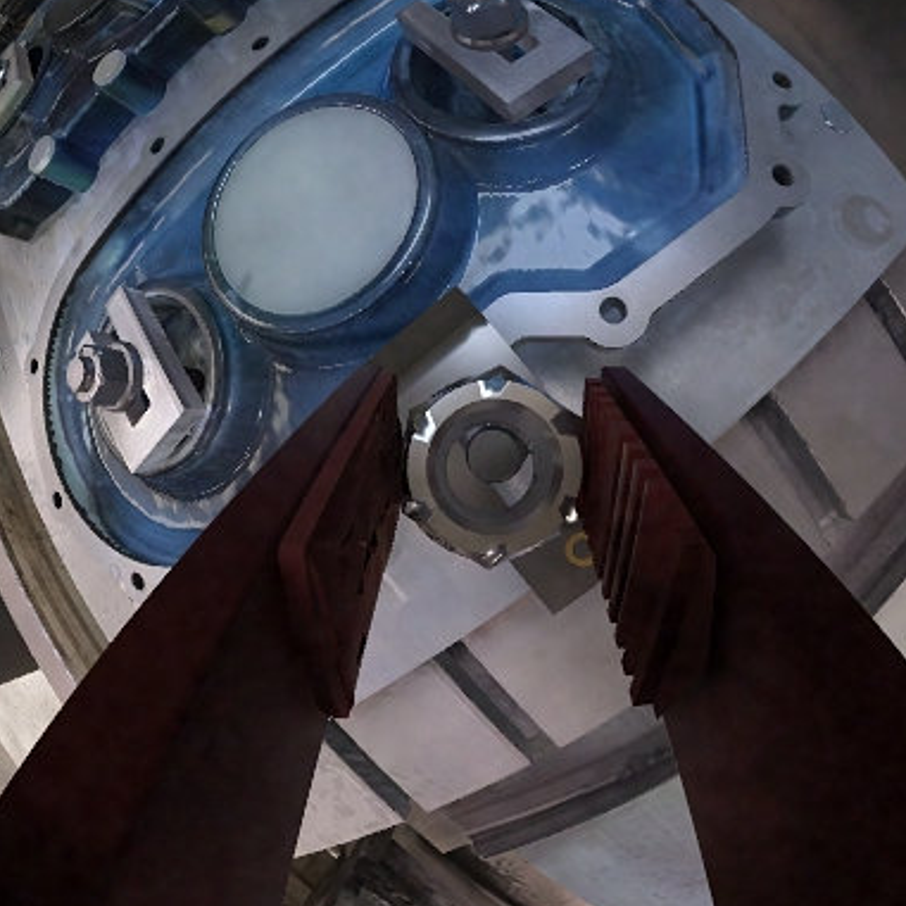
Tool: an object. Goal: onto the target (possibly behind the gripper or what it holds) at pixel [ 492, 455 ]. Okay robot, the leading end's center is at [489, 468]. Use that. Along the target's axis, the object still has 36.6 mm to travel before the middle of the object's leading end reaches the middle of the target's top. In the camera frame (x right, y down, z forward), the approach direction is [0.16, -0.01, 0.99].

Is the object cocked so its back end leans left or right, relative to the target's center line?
right
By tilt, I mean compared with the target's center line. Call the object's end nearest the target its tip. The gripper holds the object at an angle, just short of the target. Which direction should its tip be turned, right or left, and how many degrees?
Right, 9 degrees
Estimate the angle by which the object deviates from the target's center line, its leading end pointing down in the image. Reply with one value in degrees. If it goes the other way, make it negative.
+6
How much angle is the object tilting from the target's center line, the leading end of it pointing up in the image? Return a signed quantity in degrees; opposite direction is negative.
-6
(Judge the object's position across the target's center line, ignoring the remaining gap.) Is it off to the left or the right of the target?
right
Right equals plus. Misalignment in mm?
3.9 mm
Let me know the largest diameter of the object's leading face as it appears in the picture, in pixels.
181
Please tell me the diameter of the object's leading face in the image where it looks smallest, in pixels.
179
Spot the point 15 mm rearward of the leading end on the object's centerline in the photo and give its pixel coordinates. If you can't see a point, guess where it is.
[492, 467]
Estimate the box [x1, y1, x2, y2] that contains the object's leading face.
[399, 378, 579, 558]
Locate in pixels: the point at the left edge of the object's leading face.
[399, 466]
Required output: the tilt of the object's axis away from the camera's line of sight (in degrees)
2
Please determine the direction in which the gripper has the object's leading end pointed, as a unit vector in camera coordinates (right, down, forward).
[0.01, 0.10, 1.00]
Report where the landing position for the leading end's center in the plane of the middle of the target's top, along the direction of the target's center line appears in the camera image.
[508, 452]
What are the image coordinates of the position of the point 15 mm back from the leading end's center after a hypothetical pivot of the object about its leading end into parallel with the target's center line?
[477, 478]
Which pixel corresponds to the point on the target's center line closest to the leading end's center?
[468, 471]
